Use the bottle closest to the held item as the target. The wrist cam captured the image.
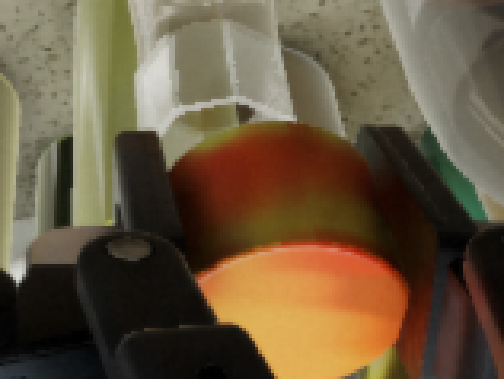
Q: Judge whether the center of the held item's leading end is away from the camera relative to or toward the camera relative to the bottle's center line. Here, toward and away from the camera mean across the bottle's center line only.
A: Toward

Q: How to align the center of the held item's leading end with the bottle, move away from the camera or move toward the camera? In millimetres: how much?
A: 2 mm away
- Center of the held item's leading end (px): (263, 195)
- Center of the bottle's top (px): (221, 157)
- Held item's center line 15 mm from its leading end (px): (279, 276)
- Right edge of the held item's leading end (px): (372, 179)
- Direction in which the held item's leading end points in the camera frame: [0.00, -0.66, 0.75]
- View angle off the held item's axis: 47°
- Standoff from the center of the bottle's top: 11 mm
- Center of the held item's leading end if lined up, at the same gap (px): (229, 211)
